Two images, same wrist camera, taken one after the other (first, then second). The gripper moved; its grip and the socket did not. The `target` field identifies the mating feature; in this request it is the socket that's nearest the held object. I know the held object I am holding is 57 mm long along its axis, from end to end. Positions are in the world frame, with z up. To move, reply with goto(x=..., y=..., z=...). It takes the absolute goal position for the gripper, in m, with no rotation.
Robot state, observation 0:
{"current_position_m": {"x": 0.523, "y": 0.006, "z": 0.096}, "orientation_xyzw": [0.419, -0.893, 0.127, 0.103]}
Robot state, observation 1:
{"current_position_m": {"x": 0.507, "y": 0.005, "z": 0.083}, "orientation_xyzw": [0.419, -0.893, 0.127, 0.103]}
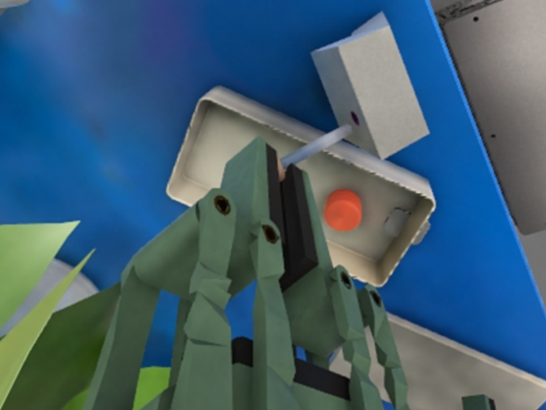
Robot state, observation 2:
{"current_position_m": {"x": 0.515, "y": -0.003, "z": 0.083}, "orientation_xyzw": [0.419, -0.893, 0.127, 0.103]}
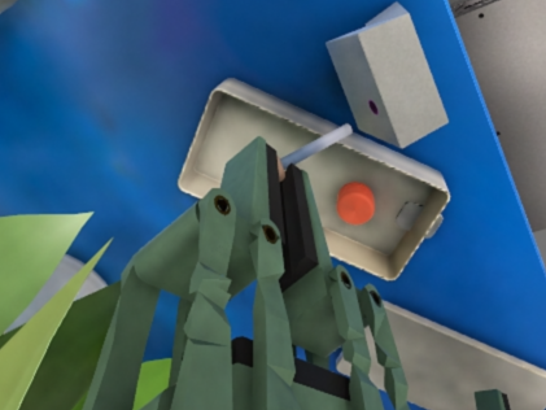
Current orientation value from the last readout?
[0.419, -0.893, 0.127, 0.103]

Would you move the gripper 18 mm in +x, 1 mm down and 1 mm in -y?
goto(x=0.533, y=-0.004, z=0.082)

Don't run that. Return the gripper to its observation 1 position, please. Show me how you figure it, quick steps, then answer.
Now at {"x": 0.515, "y": -0.003, "z": 0.083}
Move by {"x": -0.008, "y": 0.008, "z": 0.000}
x: 0.515 - 0.008 = 0.507
y: -0.003 + 0.008 = 0.005
z: 0.083 + 0.000 = 0.083
=> goto(x=0.507, y=0.005, z=0.083)
